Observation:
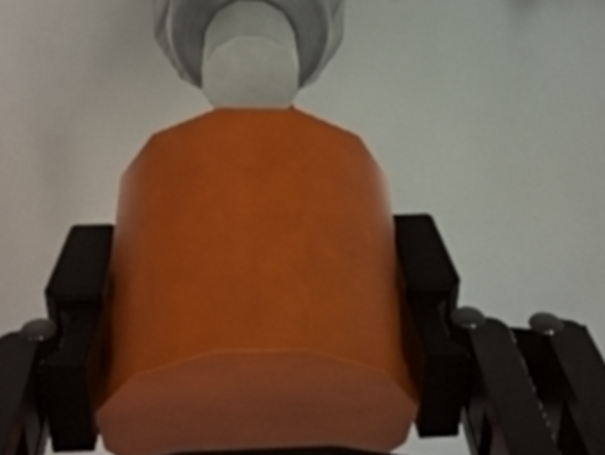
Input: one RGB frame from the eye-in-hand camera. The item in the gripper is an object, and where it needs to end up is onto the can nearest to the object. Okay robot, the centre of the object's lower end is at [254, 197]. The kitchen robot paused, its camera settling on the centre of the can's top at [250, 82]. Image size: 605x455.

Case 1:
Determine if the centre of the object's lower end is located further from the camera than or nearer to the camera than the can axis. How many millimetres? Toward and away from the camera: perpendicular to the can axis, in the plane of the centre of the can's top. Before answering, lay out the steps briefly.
Leading end at [254, 197], can at [250, 82]
Gap along the axis ≈ 30.2 mm
Pushed straight on, it lands at [253, 114]
Its miss has a component of 32.1 px further from the camera
Scale that way ≈ 4.78 px/mm
Offset = 32.1 / 4.78 = 6.7 mm
Final answer: 6.7 mm further
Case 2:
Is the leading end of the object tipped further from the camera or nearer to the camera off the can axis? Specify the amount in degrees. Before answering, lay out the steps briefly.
Leading end at [254, 197]
30 mm back along its center line: [257, 363]
If it were straight, that would be at [257, 316]
The difference has a component of 54.7 px further from the camera
At about 5.59 px/mm, that's 54.7 / 5.59 = 9.8 mm
Its back end leans asin(9.8 / 30) = 19° that way, so its leading end points nearer to the camera
Final answer: 19° nearer
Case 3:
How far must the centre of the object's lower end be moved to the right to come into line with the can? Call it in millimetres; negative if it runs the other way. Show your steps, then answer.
Leading end at [254, 197], can at [250, 82]
Gap along the axis ≈ 30.2 mm
Pushed straight on, it lands at [253, 114]
Its miss has a component of 2.2 px to the right
Scale that way ≈ 5.29 px/mm
Offset = 2.2 / 5.29 = 0.4 mm
Final answer: -0.4
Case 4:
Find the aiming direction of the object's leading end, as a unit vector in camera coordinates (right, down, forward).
[-0.05, -0.76, 0.64]
